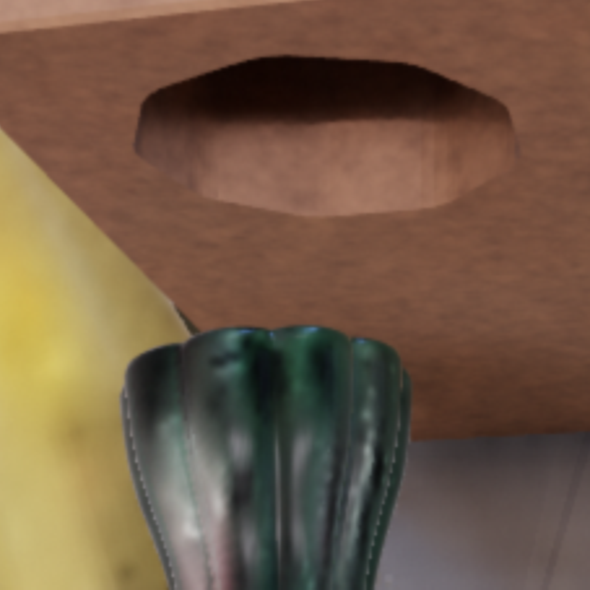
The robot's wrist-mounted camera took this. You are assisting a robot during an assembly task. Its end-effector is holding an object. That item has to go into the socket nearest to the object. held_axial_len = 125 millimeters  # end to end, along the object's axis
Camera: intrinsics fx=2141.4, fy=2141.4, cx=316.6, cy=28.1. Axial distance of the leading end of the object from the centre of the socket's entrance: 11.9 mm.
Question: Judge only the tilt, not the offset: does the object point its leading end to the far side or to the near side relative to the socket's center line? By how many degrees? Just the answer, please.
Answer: 0 degrees

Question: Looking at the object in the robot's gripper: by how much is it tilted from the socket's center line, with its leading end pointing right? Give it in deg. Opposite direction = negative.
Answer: -1

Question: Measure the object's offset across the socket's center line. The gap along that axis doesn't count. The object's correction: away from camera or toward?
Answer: Toward the camera.

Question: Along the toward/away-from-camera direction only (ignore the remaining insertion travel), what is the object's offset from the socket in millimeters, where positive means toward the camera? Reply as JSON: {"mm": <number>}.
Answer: {"mm": -16}

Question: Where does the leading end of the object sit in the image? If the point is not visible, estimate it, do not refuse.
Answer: (268, 362)

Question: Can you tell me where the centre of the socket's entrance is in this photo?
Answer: (325, 142)

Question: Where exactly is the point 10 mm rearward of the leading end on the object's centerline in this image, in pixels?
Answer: (264, 487)

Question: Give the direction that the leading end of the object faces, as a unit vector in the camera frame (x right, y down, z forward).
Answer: [0.02, -0.89, 0.46]

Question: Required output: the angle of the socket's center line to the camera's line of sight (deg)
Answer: 66

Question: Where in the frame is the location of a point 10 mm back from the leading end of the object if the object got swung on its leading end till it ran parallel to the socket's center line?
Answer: (263, 487)
